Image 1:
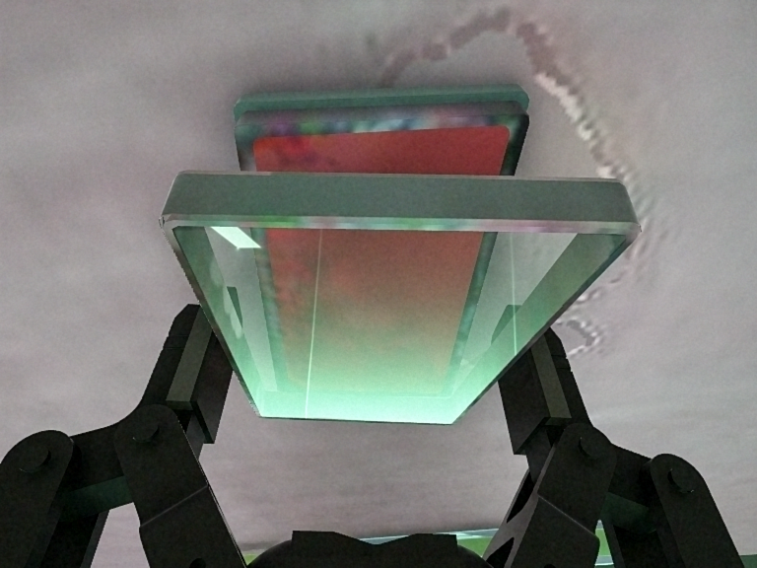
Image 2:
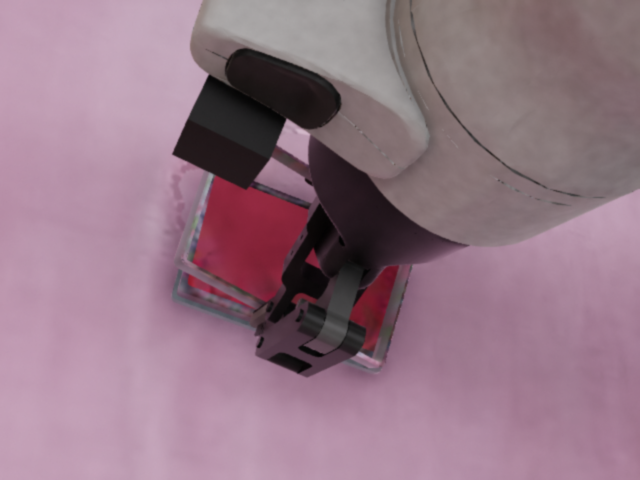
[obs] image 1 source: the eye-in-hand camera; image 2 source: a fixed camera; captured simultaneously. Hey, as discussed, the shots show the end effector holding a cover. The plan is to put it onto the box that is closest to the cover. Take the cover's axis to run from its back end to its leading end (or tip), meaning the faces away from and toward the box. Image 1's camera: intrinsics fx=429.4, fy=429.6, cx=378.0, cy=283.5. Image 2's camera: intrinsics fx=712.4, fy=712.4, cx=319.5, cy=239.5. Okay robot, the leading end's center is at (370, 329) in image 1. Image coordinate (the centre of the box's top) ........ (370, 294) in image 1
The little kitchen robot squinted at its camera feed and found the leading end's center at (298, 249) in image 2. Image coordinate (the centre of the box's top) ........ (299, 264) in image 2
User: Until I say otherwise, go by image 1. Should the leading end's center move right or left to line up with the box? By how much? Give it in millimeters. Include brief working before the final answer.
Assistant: Leading end at (370, 329), box at (370, 294)
Gap along the axis ≈ 21.7 mm
Pushed straight on, it lands at (370, 280)
Its miss has a component of 0.2 px left
Scale that way ≈ 3.0 px/mm
Offset = 0.2 / 3.0 = 0.1 mm
Final answer: right, 0.1 mm
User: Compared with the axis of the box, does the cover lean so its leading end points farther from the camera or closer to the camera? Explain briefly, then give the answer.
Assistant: Leading end at (370, 329)
10 mm back along its center line: (369, 362)
If it were straight, that would be at (370, 357)
The difference has a component of 6.1 px farther from the camera
At about 2.25 px/mm, that's 6.1 / 2.25 = 2.7 mm
Its back end leans asin(2.7 / 10) = 16° that way, so its leading end points closer to the camera
Final answer: closer
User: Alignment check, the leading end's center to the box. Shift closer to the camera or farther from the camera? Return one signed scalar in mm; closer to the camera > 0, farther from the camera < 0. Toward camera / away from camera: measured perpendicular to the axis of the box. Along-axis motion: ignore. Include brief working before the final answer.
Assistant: Image 1: leading end at (370, 329), box at (370, 294)
Image 2: leading end at (298, 249), box at (299, 264)
Let g be the gap along the axis, d the offset away from image 1's camera, and s the offset to the right in image 1
s ≈ -0.1 mm
In image 1 it looks 10.3 mm out along the axis: 0.69 g + 0.72 d = 10.3
In image 2 it looks -5.7 mm across the axis (right is positive): 0.89 d - 0.46 s = -5.7
Solving: g = 21.7 mm, d = -6.5 mm
Final answer: -6.5
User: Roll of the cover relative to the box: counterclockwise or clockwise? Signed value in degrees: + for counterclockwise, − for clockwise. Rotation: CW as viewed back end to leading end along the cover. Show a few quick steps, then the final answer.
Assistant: Across its leading end, its midline runs from (230, 322) to (504, 337)
Matched to the box, that would run from (231, 325) to (506, 334)
So it's rolled about 3° clockwise
Final answer: -3
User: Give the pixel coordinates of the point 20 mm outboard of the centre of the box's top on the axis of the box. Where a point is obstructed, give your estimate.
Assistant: (370, 340)
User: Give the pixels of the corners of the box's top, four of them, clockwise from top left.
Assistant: (220, 103), (534, 117), (452, 398), (277, 396)
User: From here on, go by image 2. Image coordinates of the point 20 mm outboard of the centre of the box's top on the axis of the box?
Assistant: (309, 253)
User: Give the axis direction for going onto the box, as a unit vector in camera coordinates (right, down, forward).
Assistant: [-0.30, 0.31, 0.90]
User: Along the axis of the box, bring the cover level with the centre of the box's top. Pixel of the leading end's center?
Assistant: (288, 261)
